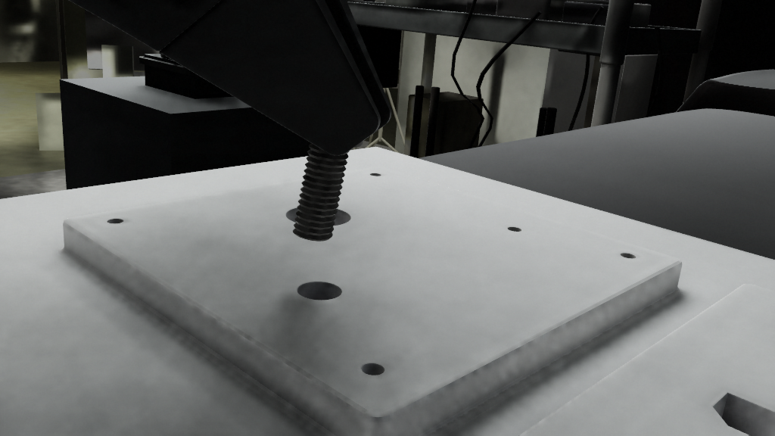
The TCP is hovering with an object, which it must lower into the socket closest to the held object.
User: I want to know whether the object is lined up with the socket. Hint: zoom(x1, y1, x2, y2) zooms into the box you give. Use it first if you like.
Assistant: zoom(220, 130, 460, 370)
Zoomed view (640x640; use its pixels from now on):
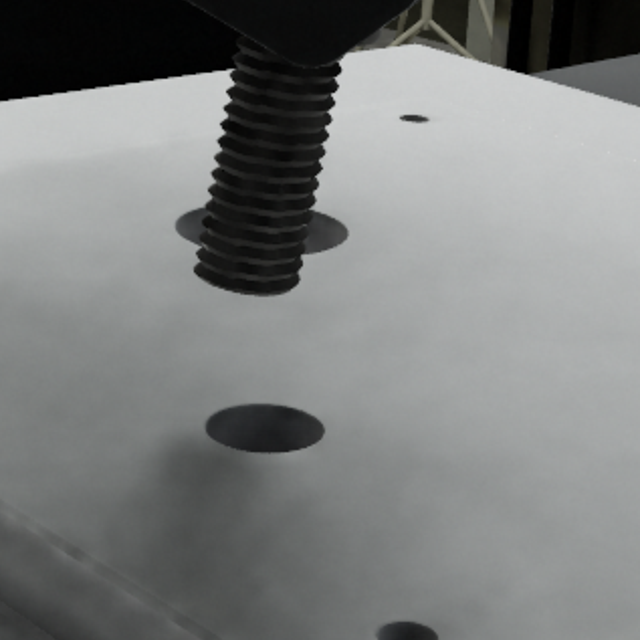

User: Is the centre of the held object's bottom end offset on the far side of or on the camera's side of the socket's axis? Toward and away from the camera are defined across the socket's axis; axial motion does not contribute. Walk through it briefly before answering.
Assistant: Bottom at (245, 279), socket at (265, 426)
Gap along the axis ≈ 10.0 mm
Pushed straight in, it lands at (240, 398)
Its miss has a component of 27.2 px away from the camera
Scale that way ≈ 5.17 px/mm
Offset = 27.2 / 5.17 = 5.3 mm
So: Far side

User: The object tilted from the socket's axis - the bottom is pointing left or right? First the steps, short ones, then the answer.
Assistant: Bottom at (245, 279)
10 mm back along its center line: (269, 155)
If it were straight, that would be at (251, 154)
The difference has a component of 18.1 px right
At about 13.31 px/mm, that's 18.1 / 13.31 = 1.4 mm
Its back end leans asin(1.4 / 10) = 8° that way, so its bottom points left
So: Left
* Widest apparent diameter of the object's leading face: 106 px
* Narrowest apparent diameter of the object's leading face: 33 px
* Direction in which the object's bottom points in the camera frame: [-0.21, 0.94, 0.26]
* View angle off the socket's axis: 66°
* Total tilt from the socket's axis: 8°
